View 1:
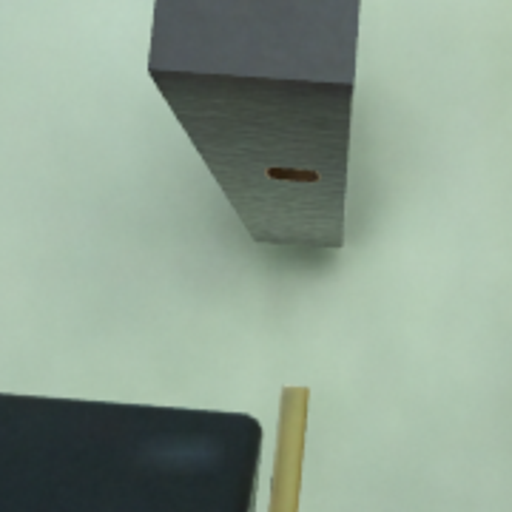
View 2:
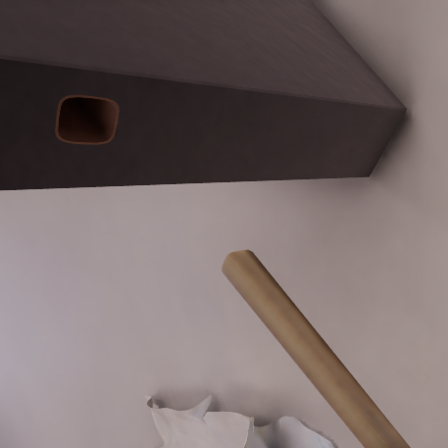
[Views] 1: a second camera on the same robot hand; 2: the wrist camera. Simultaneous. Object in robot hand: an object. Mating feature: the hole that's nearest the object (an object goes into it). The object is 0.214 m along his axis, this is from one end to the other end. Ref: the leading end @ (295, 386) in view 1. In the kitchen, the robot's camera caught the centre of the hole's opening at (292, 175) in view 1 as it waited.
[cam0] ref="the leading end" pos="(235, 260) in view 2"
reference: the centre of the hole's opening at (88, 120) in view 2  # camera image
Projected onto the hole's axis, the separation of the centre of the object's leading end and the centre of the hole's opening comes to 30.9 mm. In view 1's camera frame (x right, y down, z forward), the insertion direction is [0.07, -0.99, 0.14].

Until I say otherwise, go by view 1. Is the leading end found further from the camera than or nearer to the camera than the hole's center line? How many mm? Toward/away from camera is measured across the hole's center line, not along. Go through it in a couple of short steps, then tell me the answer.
View 1: leading end at (295, 386), hole at (292, 175)
View 2: leading end at (235, 260), hole at (88, 120)
Let g be the gap along the axis, d the offset away from view 1's camera, and s the offset to the right in view 1
s ≈ 2.8 mm
In view 1 it looks 30.8 mm out along the axis: 0.97 g + 0.23 d = 30.8
In view 2 it looks 4.1 mm across the axis (right is positive): 0.77 d + 0.64 s = 4.1
Solving: g = 31.0 mm, d = 3.0 mm
Answer: Further, 3.0 mm
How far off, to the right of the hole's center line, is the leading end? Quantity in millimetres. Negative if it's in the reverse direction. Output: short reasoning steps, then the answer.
Leading end at (295, 386), hole at (292, 175)
Gap along the axis ≈ 30.9 mm
Pushed straight in, it lands at (311, 181)
Its miss has a component of 19.0 px to the right
Scale that way ≈ 6.66 px/mm
Offset = 19.0 / 6.66 = 2.9 mm
Answer: 2.9
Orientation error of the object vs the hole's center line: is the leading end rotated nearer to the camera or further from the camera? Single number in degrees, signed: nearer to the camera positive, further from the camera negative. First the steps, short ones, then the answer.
If it were straight, the object would be seen about 91° from end-on
It's seen about 93° from end-on
Its back end leans 93 - 91 = 2° further from the camera, so its leading end points nearer to the camera
Answer: 2
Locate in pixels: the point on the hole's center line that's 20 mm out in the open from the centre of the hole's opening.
(282, 309)
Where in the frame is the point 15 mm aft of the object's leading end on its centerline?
(285, 490)
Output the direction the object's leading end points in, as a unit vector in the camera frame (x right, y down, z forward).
[0.09, -0.99, 0.12]
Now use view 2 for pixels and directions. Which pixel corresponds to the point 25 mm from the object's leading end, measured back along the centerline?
(344, 394)
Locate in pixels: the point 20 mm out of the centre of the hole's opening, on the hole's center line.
(166, 220)
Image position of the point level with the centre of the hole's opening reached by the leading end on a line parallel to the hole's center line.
(112, 106)
